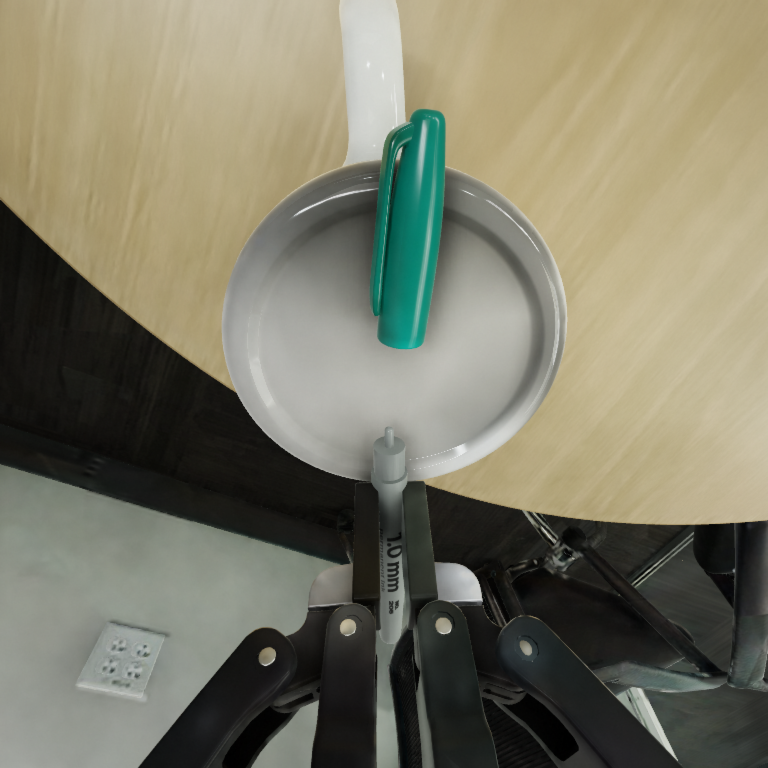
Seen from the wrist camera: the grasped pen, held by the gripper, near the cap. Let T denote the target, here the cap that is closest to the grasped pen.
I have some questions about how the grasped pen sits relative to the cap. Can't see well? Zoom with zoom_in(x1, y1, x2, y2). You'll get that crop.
zoom_in(270, 290, 530, 550)
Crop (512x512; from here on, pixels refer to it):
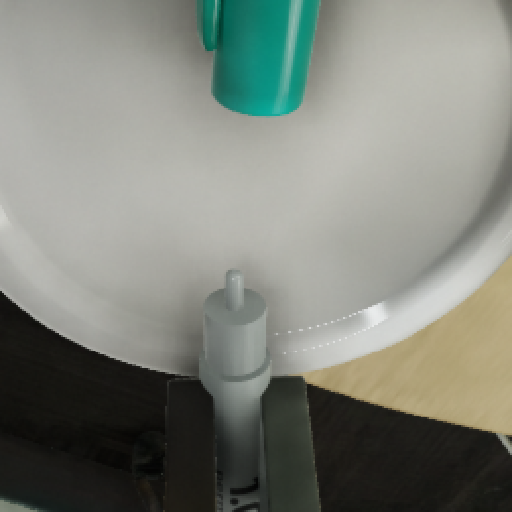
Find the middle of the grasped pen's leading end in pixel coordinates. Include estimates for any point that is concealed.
[234, 269]
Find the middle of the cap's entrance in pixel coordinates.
[256, 96]
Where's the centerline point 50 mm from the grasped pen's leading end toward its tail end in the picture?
[236, 505]
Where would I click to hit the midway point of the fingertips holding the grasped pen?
[234, 412]
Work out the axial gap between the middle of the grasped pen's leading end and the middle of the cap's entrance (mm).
28.2 mm
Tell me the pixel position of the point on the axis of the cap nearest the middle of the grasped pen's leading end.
[235, 269]
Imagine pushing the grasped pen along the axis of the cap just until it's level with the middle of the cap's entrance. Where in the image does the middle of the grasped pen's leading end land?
[255, 96]
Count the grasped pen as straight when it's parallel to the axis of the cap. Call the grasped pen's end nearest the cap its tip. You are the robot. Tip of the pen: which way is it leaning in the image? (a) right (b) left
b
